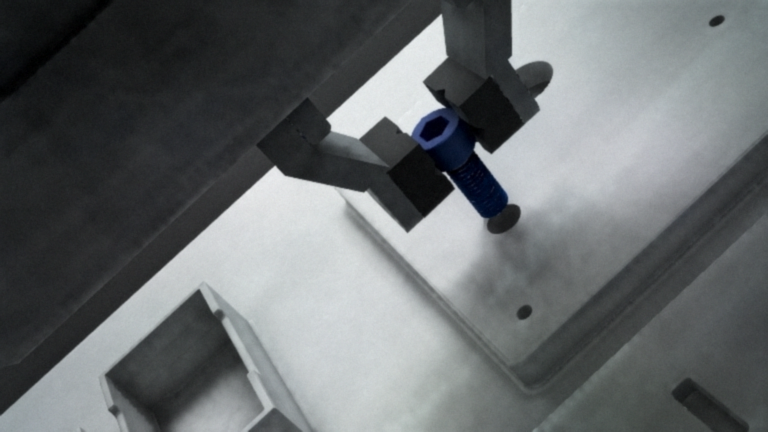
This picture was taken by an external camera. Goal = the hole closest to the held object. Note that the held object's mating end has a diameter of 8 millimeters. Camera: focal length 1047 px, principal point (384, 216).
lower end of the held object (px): (494, 205)
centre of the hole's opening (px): (503, 218)
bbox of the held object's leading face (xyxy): [479, 192, 509, 219]
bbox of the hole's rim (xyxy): [487, 204, 520, 233]
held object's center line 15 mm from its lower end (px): (463, 165)
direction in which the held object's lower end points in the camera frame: [0.53, 0.60, 0.60]
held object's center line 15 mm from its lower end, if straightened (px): (461, 163)
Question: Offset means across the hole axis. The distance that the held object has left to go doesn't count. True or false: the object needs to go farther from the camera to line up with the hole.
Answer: False
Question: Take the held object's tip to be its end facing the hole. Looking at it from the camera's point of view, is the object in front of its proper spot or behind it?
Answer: behind
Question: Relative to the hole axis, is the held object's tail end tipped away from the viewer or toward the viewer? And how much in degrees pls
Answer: toward, 4°
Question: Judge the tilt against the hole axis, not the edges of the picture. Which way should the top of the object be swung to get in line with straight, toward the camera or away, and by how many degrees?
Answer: Away from the camera, 4°
